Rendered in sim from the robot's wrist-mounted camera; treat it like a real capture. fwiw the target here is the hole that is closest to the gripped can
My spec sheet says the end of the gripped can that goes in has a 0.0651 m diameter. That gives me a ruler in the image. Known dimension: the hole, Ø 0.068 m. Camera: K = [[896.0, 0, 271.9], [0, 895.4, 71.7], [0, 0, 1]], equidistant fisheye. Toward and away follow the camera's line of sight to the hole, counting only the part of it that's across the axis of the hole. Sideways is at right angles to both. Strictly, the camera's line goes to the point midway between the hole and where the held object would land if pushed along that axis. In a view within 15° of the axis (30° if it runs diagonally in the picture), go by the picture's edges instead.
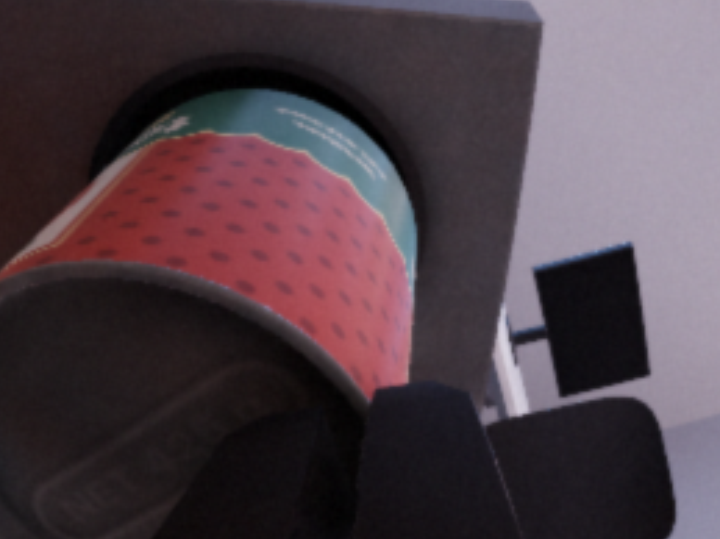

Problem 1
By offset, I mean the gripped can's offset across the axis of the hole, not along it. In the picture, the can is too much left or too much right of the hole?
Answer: Too much right
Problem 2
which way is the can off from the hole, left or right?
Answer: right
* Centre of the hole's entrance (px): [251, 222]
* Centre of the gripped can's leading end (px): [258, 239]
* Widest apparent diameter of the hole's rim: 317 px
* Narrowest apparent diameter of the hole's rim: 283 px
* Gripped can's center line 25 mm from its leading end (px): [233, 294]
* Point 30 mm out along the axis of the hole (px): [221, 288]
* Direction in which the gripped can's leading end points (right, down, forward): [0.17, -0.23, 0.96]
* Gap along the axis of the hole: 5 mm
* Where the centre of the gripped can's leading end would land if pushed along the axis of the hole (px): [262, 229]
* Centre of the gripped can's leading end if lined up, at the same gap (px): [247, 232]
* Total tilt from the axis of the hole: 1°
